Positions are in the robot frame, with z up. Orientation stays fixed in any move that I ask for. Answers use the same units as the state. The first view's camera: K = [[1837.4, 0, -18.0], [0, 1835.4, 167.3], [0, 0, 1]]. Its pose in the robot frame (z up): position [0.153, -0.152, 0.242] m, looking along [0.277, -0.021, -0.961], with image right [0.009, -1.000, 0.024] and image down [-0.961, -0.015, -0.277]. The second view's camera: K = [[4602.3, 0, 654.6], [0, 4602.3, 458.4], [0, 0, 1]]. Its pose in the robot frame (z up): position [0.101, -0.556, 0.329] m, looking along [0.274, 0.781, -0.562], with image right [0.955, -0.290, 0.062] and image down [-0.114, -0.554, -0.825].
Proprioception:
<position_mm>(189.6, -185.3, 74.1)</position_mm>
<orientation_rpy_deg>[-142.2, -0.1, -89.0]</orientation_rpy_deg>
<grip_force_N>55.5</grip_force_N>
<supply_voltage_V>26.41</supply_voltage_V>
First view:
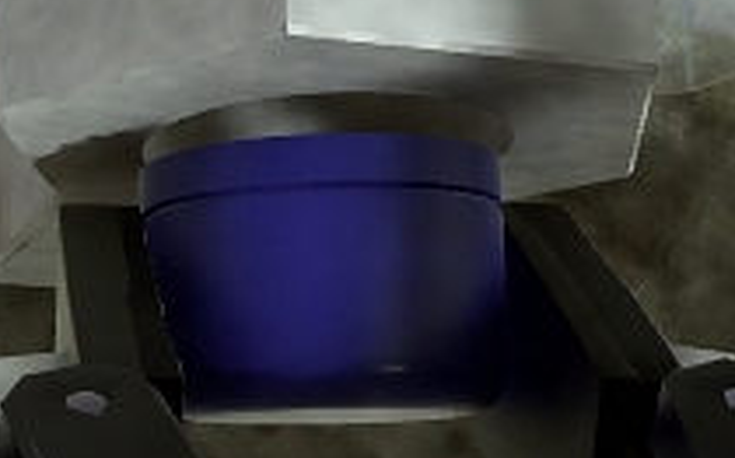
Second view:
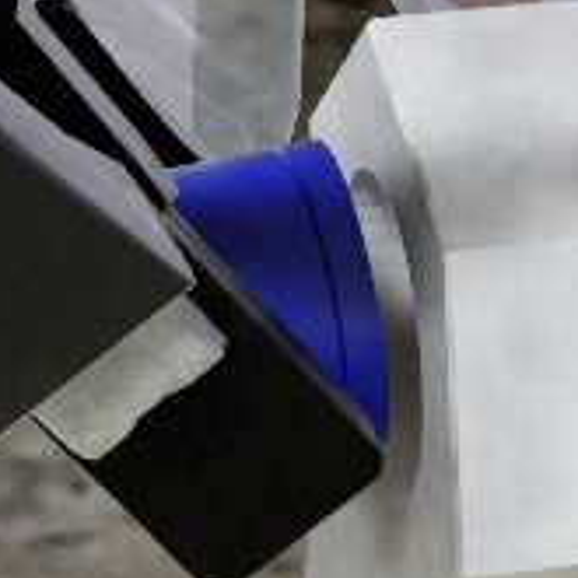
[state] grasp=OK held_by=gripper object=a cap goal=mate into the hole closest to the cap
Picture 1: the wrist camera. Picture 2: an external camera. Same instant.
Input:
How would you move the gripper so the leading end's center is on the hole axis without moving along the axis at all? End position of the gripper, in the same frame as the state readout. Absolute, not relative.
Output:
(189.6, -187.0, 70.1)

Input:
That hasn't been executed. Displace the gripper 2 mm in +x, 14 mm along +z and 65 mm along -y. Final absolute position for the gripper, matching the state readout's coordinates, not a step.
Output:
(191.6, -250.3, 88.1)
